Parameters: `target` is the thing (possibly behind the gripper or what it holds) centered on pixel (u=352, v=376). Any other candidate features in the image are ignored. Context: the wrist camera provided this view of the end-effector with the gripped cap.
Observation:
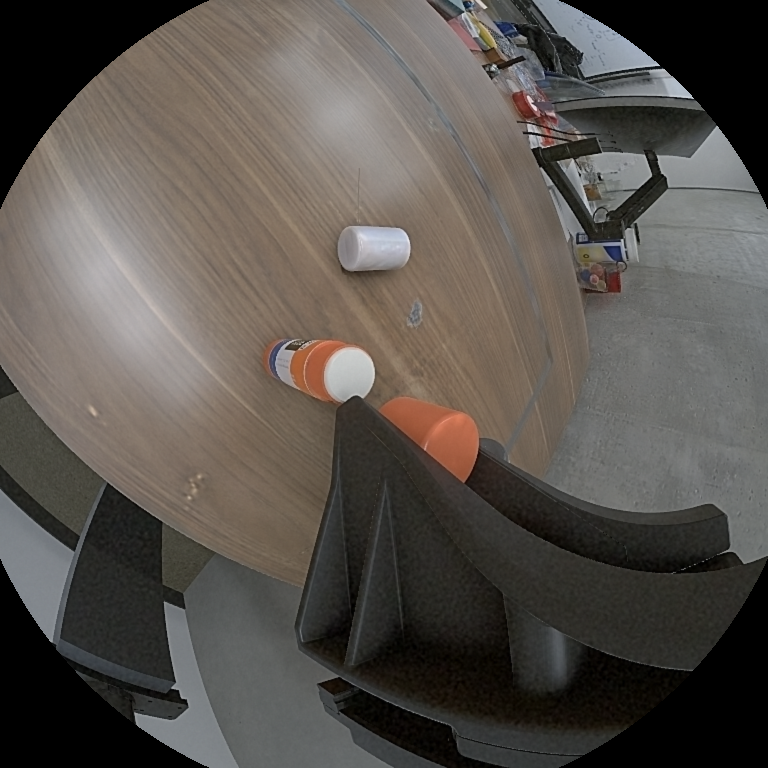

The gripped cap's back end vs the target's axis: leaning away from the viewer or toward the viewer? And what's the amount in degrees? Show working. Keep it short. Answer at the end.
If it were straight, the gripped cap would be seen about 44° from end-on
It's seen about 44° from end-on
Its back end leans 44 - 44 = 0°
So: 0°

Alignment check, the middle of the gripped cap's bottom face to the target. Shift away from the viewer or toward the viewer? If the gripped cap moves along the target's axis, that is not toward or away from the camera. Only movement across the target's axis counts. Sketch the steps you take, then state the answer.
Leading end at (398, 436), target at (352, 376)
Gap along the axis ≈ 26.1 mm
Pushed straight on, it lands at (358, 417)
Its miss has a component of 19.1 px away from the viewer
Scale that way ≈ 2.09 px/mm
Offset = 19.1 / 2.09 = 9.1 mm
So: Toward

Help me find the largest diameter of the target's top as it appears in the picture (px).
58

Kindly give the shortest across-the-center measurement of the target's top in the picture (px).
49

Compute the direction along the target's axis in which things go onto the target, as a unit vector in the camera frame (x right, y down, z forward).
[-0.60, -0.14, 0.79]

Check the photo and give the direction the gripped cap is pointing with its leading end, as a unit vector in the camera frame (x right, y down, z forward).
[-0.59, -0.15, 0.79]

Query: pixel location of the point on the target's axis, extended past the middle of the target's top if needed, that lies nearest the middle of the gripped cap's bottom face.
(394, 386)
